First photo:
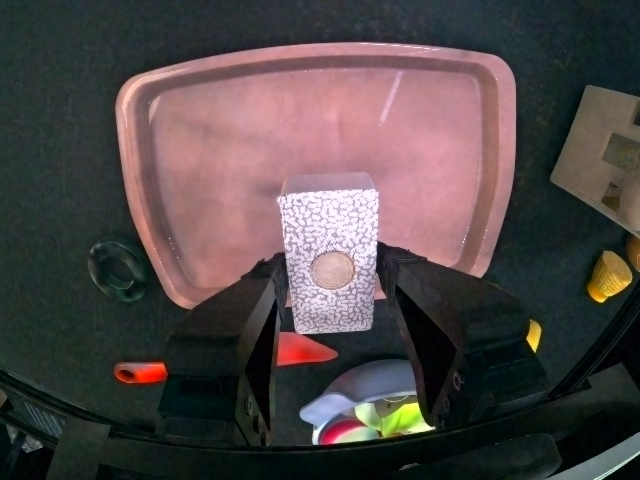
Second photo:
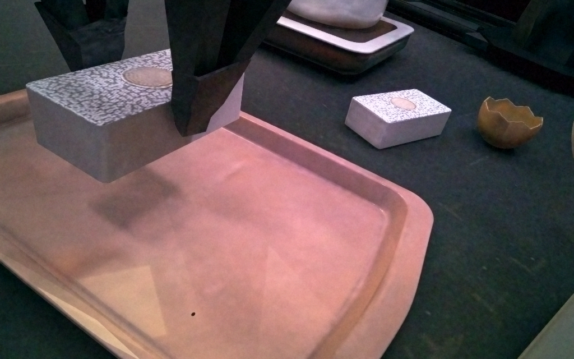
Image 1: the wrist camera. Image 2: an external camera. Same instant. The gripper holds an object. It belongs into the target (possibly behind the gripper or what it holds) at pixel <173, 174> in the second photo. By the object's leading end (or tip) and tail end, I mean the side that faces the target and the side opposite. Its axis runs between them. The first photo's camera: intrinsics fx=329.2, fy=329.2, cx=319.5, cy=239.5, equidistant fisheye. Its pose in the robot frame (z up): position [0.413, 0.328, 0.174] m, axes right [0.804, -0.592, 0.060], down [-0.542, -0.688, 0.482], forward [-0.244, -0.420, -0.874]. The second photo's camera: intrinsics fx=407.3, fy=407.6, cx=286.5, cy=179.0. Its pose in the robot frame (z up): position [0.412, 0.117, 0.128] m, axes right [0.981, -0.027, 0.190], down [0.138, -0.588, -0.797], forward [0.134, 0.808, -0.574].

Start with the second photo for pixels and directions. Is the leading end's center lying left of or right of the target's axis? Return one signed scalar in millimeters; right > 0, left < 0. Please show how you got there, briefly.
Leading end at (150, 128), target at (173, 174)
Gap along the axis ≈ 31.3 mm
Pushed straight in, it lands at (150, 190)
Its miss has a component of 22.6 px left
Scale that way ≈ 2.31 px/mm
Offset = 22.6 / 2.31 = 9.8 mm
Answer: -9.8
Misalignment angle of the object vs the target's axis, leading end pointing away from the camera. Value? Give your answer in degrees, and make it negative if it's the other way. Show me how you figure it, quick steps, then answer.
Leading end at (150, 128)
20 mm back along its center line: (149, 80)
If it were straight, that would be at (150, 80)
The difference has a component of 0.4 px away from the camera
At about 1.15 px/mm, that's 0.4 / 1.15 = 0.3 mm
Its tail end leans asin(0.3 / 20) = 1° that way, so its leading end points towards the camera
Answer: -1
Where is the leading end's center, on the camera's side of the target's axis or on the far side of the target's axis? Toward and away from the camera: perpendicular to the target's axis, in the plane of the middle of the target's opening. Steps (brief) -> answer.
The second photo: leading end at (150, 128), target at (173, 174)
The first photo: leading end at (329, 246), target at (319, 191)
Let g be the gap along the axis, d the offset away from the second photo's camera, and s the offset to the right in the second photo
s ≈ -9.7 mm
In the second photo it looks 17.6 mm out along the axis: 0.8 g + 0.59 d + 0.02 s = 17.6
In the first photo it looks 25.8 mm out along the axis: 0.35 g - 0.73 d - 0.58 s = 25.8
Solving: g = 31.5 mm, d = -12.5 mm
Answer: Camera's side
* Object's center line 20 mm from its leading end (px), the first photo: (332, 270)
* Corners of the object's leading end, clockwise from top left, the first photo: (283, 175), (369, 171), (366, 302), (297, 306)
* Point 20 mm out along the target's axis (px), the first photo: (322, 206)
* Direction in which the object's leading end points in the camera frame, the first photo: [-0.03, -0.48, 0.87]
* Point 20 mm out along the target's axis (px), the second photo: (175, 137)
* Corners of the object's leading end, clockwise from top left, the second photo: (33, 141), (180, 90), (241, 117), (105, 186)
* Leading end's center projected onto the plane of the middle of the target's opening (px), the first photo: (324, 217)
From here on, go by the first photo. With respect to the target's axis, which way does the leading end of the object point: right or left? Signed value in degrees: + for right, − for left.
2
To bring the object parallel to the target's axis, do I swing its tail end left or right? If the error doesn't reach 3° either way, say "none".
none
